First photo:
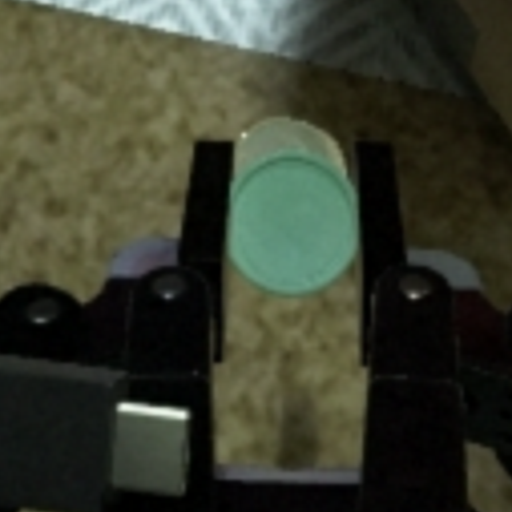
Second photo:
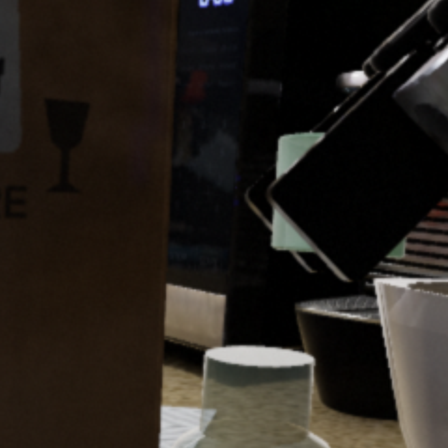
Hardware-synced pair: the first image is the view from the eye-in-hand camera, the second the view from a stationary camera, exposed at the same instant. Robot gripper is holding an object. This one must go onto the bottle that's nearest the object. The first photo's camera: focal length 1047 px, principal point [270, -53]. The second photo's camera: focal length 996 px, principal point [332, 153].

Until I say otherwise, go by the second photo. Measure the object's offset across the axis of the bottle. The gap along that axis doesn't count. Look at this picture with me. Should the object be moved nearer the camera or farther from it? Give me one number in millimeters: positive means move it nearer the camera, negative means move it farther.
+7.9 mm
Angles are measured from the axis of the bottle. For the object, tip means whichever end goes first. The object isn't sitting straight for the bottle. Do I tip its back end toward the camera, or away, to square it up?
Toward
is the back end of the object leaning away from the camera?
yes
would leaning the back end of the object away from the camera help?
no
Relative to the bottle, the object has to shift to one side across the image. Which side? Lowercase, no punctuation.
left
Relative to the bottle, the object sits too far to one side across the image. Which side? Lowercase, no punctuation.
right
